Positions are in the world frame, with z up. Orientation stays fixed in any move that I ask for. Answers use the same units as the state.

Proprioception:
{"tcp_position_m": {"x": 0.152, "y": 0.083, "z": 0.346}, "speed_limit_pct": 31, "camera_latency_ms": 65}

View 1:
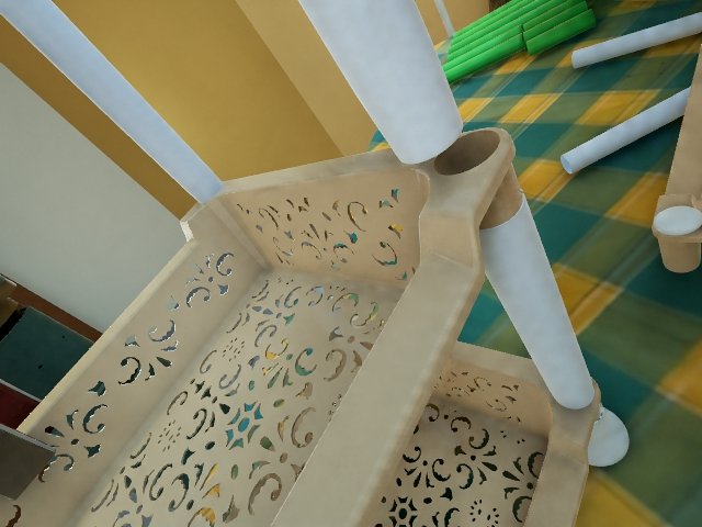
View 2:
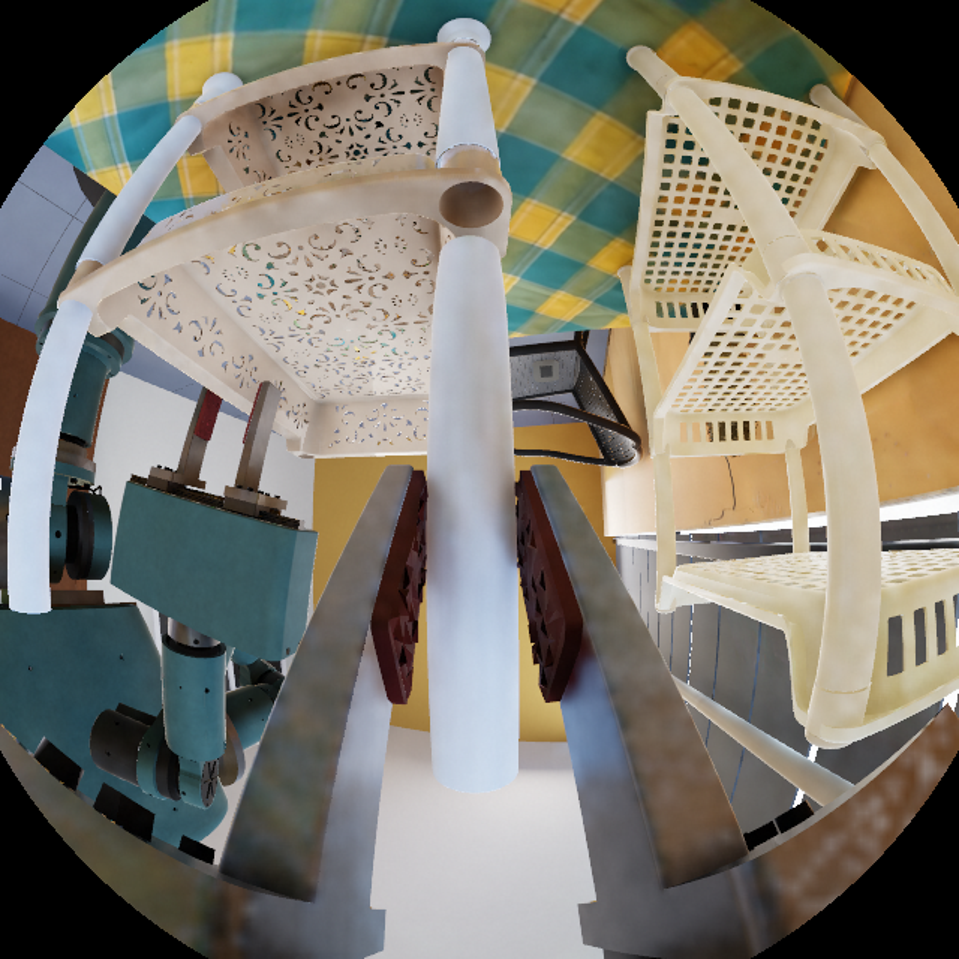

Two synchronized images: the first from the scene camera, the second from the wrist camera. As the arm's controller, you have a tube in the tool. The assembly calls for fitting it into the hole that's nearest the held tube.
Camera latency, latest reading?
65 ms
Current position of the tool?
{"x": 0.152, "y": 0.083, "z": 0.346}
